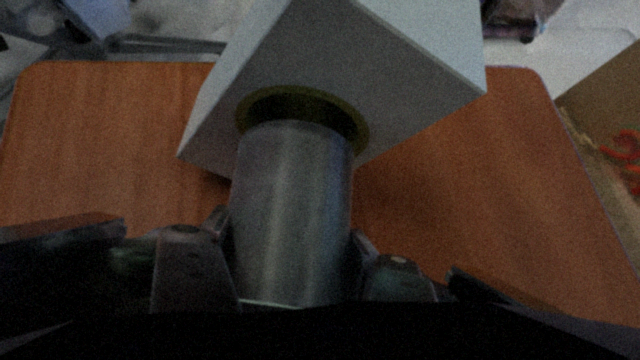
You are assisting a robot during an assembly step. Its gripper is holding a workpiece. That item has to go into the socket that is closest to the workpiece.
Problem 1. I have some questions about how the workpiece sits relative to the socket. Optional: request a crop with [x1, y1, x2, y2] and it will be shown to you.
[200, 0, 520, 320]
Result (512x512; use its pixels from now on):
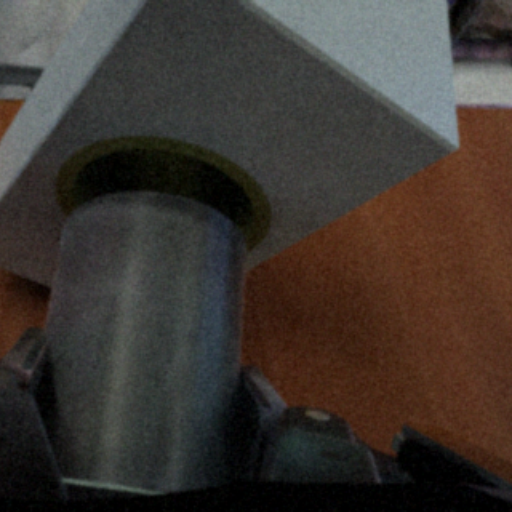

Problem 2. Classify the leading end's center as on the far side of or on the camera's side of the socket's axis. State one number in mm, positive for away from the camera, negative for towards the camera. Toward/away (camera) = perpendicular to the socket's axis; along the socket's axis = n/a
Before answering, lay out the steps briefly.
Leading end at (155, 245), socket at (162, 211)
Gap along the axis ≈ 8.6 mm
Pushed straight in, it lands at (160, 216)
Its miss has a component of 5.9 px away from the camera
Scale that way ≈ 2.33 px/mm
Offset = 5.9 / 2.33 = 2.5 mm
Answer: 2.5

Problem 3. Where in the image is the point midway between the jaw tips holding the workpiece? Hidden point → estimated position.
(136, 391)

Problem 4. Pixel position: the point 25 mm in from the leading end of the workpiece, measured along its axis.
(143, 341)

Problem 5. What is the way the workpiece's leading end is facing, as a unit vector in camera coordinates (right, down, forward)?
[0.08, -0.88, 0.47]

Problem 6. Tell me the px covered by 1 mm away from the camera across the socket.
2.4

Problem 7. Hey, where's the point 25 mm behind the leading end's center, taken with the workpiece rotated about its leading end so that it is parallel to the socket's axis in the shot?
(136, 340)
